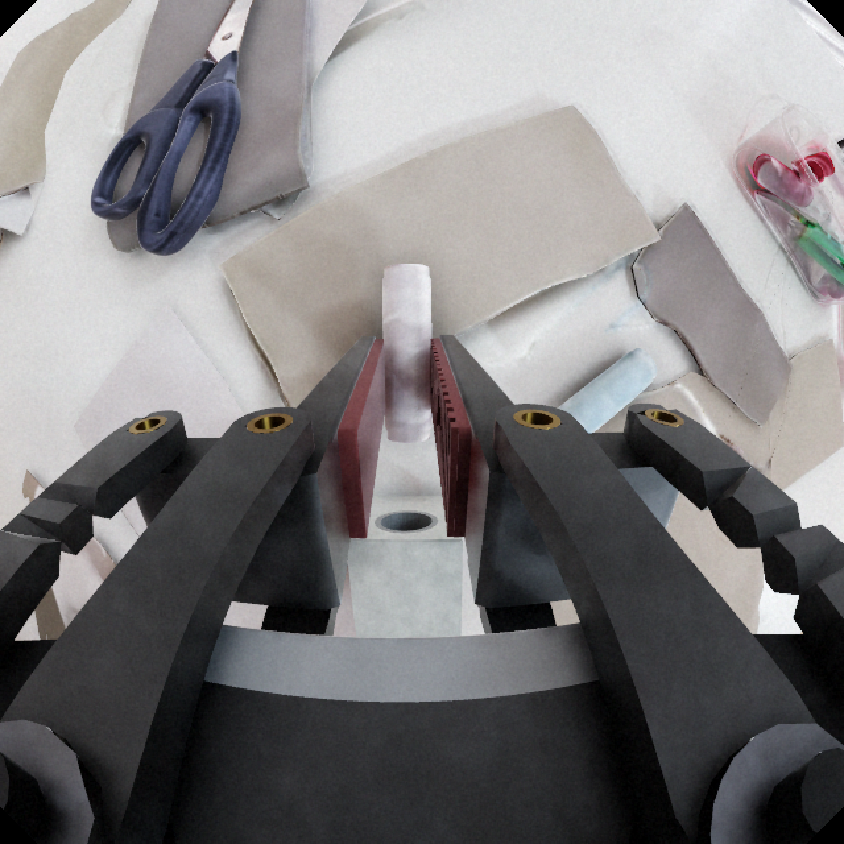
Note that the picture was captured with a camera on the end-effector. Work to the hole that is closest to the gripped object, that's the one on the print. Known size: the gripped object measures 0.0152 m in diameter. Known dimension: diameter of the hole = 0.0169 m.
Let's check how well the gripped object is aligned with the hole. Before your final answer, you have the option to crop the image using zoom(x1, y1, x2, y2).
zoom(250, 220, 630, 600)
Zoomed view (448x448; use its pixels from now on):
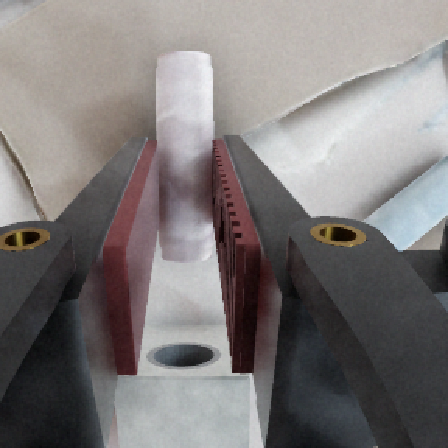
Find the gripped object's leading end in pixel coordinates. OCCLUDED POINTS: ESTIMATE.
(186,256)
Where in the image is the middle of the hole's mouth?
(183,354)
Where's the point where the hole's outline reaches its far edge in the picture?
(183,344)
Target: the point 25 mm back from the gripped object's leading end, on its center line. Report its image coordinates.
(185,165)
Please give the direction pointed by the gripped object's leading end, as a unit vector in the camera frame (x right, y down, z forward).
[0.01, 0.98, 0.19]
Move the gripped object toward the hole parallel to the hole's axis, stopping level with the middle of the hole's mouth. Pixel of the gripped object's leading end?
(189,348)
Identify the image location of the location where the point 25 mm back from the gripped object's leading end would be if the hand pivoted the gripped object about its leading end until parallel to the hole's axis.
(184,165)
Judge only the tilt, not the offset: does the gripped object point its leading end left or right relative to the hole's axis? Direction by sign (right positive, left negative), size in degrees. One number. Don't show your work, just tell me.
-1
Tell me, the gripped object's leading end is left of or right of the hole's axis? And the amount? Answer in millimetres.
1.7 mm right
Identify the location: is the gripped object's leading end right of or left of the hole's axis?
Right
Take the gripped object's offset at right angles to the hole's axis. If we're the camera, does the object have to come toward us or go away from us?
toward us
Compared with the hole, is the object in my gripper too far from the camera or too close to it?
It's too far from the camera.
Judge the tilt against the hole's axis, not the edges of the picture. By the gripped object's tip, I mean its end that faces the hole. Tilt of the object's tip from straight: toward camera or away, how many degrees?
Away, 4°
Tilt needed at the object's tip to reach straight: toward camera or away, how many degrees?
Toward, 4°
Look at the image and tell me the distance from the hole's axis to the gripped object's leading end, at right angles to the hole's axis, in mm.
5.5
